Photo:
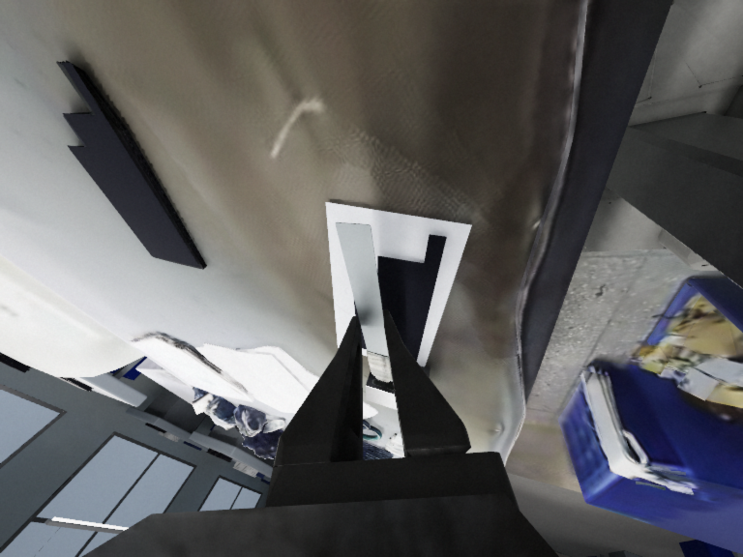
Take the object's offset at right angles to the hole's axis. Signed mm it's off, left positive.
2.0 mm

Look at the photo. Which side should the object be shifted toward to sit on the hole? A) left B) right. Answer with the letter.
B

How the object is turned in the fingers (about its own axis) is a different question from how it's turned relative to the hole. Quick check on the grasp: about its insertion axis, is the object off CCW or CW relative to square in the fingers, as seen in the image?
CW

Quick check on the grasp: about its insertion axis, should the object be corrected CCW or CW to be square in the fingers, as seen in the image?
CCW

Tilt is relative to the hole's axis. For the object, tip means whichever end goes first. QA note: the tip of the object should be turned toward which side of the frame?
Left

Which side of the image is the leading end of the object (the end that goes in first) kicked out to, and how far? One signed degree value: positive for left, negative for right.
-7°

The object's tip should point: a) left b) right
a
